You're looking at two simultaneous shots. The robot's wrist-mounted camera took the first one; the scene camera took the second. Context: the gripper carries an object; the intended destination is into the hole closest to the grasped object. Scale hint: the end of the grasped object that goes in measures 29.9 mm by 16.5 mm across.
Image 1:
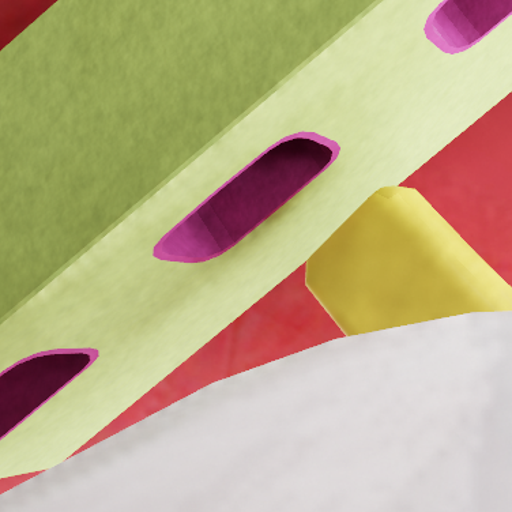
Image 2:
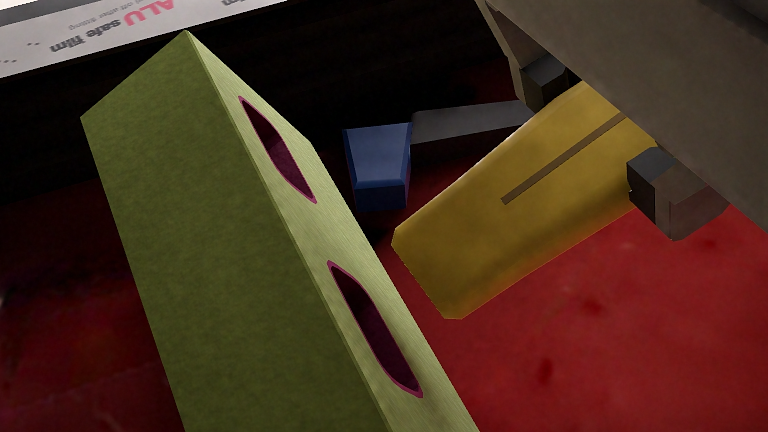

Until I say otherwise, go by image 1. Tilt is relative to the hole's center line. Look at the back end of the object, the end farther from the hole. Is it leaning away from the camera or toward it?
Away
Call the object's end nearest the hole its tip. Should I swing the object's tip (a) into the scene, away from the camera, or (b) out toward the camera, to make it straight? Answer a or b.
a
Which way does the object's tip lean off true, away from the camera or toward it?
Toward
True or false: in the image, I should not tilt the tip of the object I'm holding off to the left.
True
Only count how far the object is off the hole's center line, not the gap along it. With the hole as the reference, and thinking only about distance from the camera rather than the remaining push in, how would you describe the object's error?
Further from the camera than the target
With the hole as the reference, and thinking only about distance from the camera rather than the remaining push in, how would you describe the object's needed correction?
Closer to the camera
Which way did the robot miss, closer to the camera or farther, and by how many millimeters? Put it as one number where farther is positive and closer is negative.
+8 mm
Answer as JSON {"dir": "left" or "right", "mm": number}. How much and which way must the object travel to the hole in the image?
{"dir": "left", "mm": 13}
